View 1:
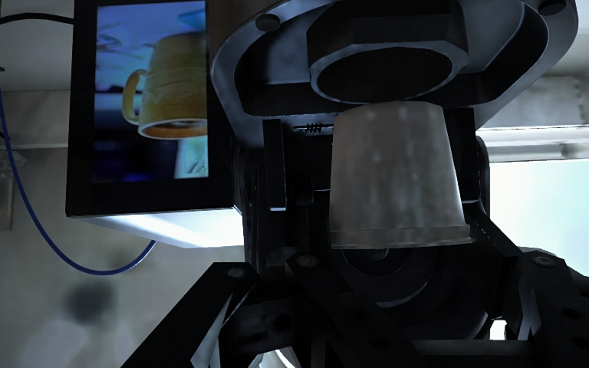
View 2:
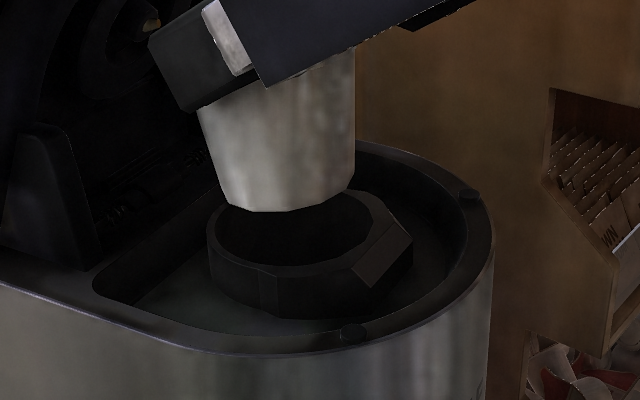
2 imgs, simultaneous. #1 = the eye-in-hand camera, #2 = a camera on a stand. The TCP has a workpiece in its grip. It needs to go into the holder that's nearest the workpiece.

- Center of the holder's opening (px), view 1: (383, 77)
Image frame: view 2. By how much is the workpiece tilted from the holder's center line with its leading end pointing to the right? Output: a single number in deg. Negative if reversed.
5
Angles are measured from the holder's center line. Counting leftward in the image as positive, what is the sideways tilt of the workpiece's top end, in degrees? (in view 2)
5°
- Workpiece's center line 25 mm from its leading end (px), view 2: (275, 101)
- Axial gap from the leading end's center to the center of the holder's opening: 13.3 mm
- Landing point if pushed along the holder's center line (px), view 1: (383, 78)
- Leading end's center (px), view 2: (288, 184)
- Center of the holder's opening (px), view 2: (293, 224)
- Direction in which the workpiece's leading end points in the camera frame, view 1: [-0.05, -0.99, 0.09]
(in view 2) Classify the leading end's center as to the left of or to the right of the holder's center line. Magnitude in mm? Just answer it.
Left, 0.9 mm
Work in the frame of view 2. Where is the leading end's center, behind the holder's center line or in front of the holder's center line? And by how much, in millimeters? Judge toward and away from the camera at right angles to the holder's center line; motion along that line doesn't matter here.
Behind, 0.1 mm
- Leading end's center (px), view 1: (387, 114)
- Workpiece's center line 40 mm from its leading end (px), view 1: (395, 230)
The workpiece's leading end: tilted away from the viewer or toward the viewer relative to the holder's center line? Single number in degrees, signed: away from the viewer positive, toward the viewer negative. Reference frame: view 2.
-4
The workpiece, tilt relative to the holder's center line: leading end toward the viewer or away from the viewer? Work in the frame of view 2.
Toward
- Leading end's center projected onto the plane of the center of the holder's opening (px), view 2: (290, 224)
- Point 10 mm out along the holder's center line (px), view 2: (292, 194)
